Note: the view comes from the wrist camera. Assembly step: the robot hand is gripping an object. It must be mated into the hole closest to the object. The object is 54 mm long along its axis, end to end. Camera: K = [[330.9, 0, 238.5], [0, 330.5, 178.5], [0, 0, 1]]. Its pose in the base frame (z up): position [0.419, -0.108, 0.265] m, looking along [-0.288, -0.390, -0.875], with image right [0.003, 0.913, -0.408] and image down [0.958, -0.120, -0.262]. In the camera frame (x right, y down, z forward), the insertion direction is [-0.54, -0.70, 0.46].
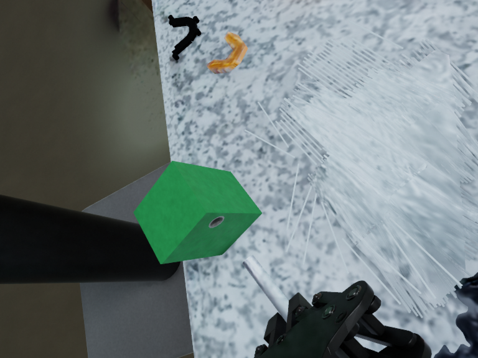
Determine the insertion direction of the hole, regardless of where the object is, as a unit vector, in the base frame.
[-0.81, -0.59, 0.00]

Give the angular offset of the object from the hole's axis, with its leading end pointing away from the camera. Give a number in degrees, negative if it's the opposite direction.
-2

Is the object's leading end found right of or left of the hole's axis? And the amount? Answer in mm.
right, 3.0 mm

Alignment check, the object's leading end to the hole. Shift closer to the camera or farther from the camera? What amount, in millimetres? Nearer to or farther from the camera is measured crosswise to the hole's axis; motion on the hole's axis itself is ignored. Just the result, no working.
farther, 1.8 mm

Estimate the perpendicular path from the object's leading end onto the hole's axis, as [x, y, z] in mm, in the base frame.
[2.0, -2.7, -0.9]

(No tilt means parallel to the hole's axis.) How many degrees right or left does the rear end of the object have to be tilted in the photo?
3° left.

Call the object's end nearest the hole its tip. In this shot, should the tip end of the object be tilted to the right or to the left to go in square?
It should be tilted to the right.

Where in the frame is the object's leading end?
(248, 259)

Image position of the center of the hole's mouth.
(216, 222)

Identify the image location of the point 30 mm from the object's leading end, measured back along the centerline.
(282, 304)

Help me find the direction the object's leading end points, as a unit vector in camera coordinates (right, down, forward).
[-0.59, -0.68, 0.43]

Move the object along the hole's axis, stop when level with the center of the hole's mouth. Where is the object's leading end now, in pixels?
(219, 218)

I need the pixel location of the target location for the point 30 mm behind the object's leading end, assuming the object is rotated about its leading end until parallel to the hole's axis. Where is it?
(279, 306)

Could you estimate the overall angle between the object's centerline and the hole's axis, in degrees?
4°
